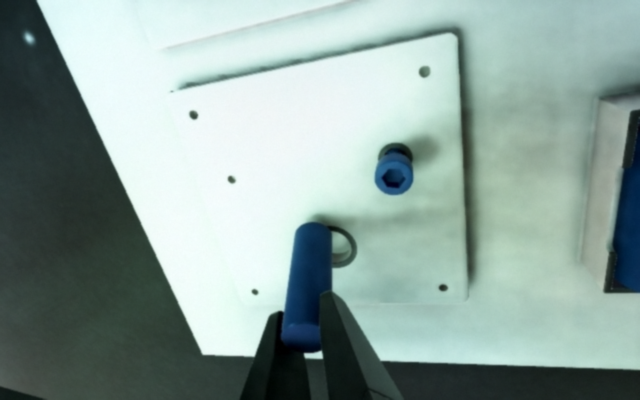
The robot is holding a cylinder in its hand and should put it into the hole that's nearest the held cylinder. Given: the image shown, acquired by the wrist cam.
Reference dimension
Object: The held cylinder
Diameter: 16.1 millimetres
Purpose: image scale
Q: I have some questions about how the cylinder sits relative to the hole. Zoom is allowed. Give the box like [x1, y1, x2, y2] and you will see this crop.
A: [180, 130, 410, 360]
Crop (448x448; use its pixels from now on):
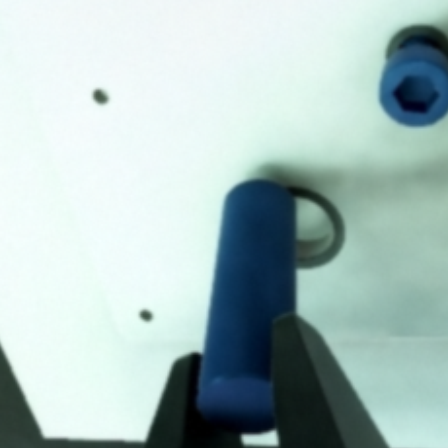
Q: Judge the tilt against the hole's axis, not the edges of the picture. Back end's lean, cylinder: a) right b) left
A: a
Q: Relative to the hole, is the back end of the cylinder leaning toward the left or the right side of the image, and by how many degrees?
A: Toward the right side, 12 degrees
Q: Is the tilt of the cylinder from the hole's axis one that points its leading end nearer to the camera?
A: yes
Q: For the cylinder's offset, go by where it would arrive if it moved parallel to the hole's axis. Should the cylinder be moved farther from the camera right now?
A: Yes
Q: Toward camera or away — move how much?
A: 5.5 mm away from the camera.
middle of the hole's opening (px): [296, 229]
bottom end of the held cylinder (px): [260, 206]
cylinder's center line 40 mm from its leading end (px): [249, 359]
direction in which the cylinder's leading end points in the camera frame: [0.03, -0.57, 0.82]
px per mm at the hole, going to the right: 4.4
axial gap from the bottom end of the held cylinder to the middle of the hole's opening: 4.7 mm
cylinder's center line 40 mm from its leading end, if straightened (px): [205, 333]
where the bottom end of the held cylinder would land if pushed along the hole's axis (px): [264, 195]
